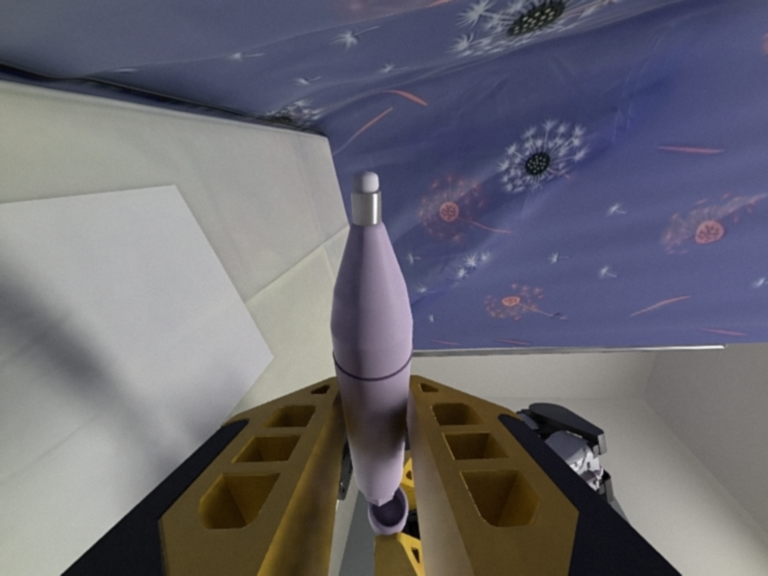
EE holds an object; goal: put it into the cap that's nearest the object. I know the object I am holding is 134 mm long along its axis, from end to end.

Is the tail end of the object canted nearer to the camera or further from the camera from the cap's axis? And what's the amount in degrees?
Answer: nearer, 1°
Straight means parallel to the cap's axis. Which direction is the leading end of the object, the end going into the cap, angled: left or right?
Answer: right
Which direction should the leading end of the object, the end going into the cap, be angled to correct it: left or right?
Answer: left
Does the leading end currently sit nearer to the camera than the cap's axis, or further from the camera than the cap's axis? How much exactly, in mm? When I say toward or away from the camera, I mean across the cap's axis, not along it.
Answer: nearer, 1.7 mm
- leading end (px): (379, 483)
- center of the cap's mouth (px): (388, 503)
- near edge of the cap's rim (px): (386, 526)
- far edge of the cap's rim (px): (390, 483)
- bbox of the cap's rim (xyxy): [371, 483, 405, 526]
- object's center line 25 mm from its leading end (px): (377, 458)
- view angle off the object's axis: 19°
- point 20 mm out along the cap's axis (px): (390, 488)
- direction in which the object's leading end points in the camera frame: [0.01, 0.85, 0.53]
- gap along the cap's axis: 27.9 mm
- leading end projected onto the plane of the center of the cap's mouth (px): (377, 505)
